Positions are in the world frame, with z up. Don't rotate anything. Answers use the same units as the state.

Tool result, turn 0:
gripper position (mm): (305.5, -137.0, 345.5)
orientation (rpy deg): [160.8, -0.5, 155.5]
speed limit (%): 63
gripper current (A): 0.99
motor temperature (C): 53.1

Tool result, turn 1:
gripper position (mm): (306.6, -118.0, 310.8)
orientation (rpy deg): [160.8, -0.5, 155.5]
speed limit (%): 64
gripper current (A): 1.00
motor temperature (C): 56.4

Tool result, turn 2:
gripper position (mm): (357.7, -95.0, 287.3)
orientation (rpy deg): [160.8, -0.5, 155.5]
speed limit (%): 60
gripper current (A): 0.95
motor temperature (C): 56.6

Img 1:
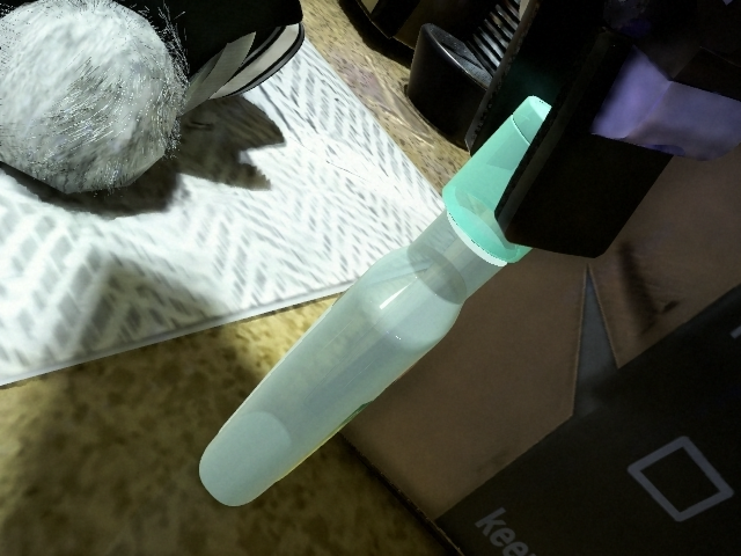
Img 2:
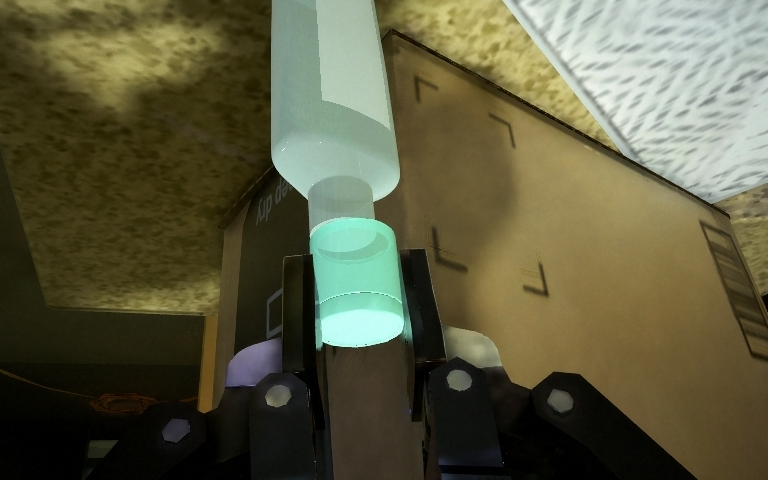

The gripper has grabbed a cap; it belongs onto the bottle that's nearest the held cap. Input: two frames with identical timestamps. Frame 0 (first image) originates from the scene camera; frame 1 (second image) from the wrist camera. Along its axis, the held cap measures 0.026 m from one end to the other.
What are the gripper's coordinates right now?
(357.7, -95.0, 287.3)

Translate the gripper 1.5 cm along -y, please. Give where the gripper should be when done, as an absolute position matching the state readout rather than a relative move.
(357.7, -110.0, 287.3)

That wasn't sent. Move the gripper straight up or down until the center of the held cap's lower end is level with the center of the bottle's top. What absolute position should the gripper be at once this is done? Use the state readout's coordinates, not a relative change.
(357.7, -95.0, 285.8)
